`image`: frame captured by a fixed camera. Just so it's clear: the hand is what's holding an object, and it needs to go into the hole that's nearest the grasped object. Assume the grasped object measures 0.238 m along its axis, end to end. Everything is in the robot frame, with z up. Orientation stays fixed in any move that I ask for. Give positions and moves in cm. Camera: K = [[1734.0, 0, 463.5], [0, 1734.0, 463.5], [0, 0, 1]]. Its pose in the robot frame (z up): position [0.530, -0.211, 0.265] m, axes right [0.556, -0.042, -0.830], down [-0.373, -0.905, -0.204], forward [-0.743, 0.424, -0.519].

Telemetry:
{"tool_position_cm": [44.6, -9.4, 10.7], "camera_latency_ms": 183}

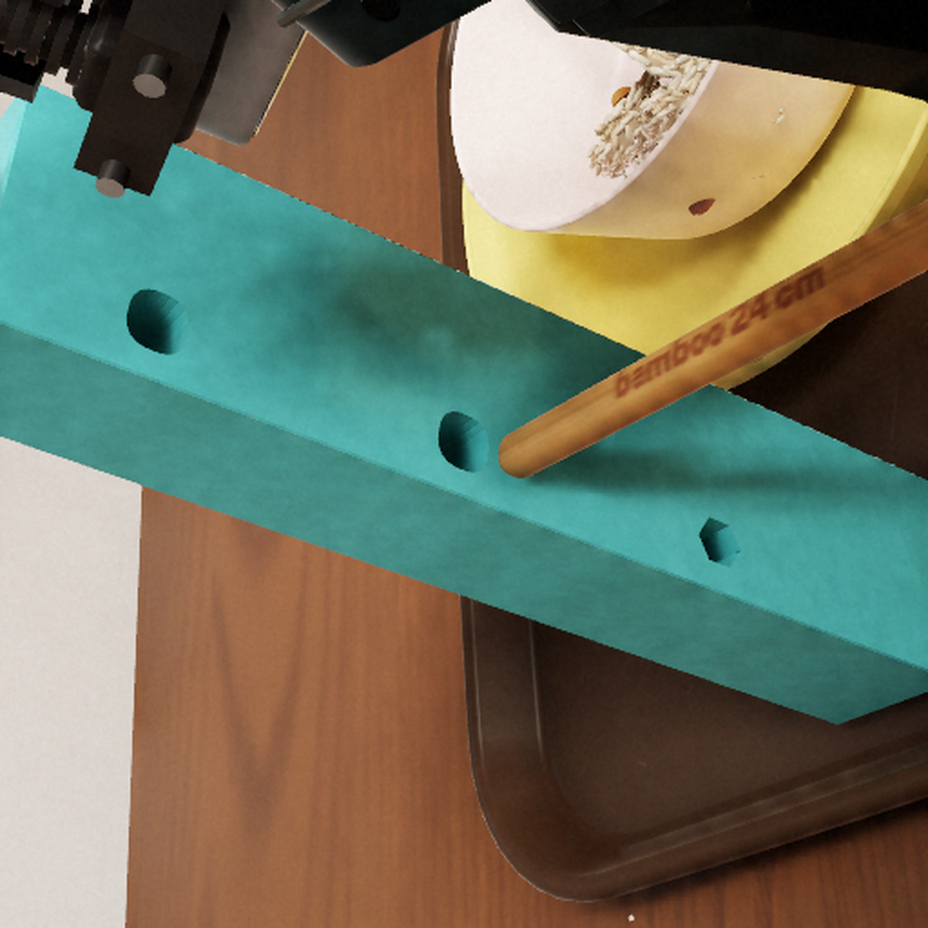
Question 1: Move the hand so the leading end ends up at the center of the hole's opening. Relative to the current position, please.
[-0.1, 0.2, 0.8]
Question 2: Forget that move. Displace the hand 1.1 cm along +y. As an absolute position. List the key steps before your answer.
Now at [44.6, -9.4, 10.7]
Move by [0.0, 1.1, 0.0]
x: 44.6 + 0.0 = 44.6
y: -9.4 + 1.1 = -8.3
z: 10.7 + 0.0 = 10.7
Answer: [44.6, -8.3, 10.7]
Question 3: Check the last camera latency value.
183 ms
